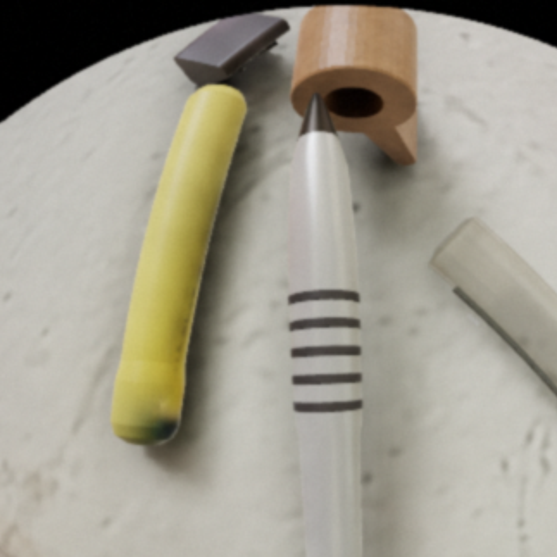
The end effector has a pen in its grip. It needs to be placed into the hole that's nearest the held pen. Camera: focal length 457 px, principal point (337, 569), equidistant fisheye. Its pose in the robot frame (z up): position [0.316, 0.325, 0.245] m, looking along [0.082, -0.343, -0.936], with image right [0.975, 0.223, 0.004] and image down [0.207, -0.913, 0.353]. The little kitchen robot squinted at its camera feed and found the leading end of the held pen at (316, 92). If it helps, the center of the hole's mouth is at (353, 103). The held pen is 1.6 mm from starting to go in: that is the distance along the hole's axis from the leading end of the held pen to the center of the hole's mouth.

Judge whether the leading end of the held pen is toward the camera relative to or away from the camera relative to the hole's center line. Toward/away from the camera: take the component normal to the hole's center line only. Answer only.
toward
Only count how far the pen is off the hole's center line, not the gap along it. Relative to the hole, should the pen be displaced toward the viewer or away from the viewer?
Away from the viewer
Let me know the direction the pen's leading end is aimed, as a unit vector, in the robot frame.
[-0.25, 0.96, 0.09]
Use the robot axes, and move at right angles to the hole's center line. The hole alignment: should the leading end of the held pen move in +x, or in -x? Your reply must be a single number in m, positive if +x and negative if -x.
0.0057
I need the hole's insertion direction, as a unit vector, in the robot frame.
[-0.17, 0.99, 0.00]
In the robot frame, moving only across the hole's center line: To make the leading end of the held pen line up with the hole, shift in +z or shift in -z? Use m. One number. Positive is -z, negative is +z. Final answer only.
0.0048
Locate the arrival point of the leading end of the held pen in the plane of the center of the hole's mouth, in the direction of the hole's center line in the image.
(317, 86)
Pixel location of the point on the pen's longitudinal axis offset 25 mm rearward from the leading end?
(320, 224)
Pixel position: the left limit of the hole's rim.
(323, 101)
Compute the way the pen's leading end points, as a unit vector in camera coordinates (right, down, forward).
[-0.03, -0.90, -0.43]
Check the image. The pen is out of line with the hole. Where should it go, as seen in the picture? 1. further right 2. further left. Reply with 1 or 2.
1
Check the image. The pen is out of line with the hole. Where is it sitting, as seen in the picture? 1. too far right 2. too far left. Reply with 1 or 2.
2
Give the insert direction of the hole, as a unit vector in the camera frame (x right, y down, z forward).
[0.05, -0.93, -0.35]
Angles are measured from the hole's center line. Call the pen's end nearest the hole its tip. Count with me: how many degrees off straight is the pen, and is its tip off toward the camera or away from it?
4.8 degrees, toward the camera.
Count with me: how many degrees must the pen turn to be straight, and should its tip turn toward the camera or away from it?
4.8 degrees, away from the camera.
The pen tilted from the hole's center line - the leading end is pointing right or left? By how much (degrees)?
5.2 deg left
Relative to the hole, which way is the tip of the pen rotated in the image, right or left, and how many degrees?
Left, 5.2 degrees
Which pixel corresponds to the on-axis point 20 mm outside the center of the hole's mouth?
(347, 196)
